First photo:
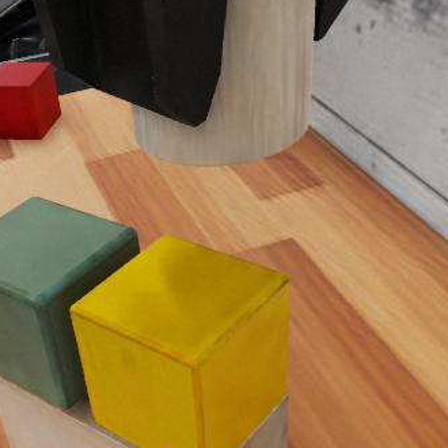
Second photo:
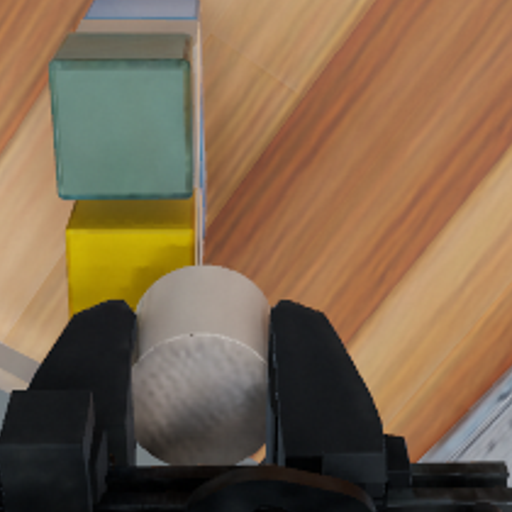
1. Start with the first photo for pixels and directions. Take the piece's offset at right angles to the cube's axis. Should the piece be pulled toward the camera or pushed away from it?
pulled

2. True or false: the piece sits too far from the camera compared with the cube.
True

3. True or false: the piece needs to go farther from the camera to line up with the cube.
False

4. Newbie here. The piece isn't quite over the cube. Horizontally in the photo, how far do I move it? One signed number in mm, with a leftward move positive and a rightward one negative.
+9 mm

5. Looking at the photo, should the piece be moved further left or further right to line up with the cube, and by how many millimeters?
Further left, 9 mm

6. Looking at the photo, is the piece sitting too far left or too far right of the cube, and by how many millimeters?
Too far right, 9 mm
